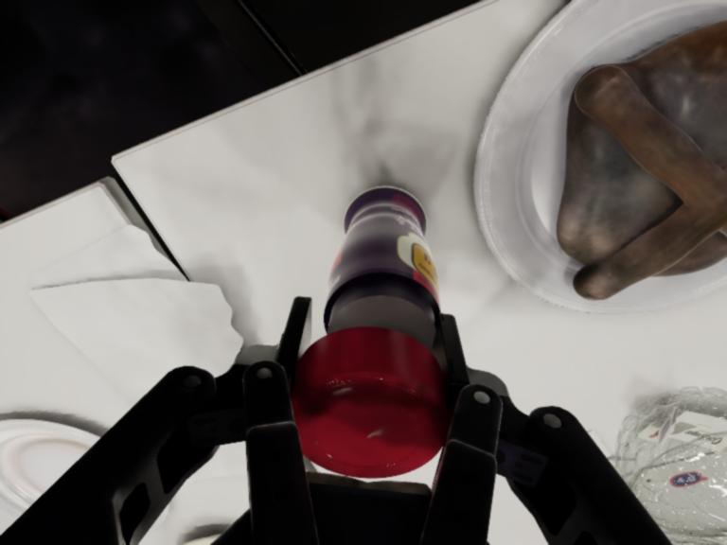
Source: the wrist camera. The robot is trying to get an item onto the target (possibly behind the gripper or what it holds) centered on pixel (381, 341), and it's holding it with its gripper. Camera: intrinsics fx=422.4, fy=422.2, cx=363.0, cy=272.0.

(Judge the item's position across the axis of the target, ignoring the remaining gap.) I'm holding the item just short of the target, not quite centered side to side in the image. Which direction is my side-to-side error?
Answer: Leftward.

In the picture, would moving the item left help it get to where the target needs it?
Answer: No

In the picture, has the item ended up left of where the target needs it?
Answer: Yes

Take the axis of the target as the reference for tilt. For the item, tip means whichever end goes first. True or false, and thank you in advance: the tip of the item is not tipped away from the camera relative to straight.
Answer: True

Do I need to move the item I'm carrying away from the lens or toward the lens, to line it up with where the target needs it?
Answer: I need to move it toward the lens.

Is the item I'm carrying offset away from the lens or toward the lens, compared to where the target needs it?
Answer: It's offset away from the lens.
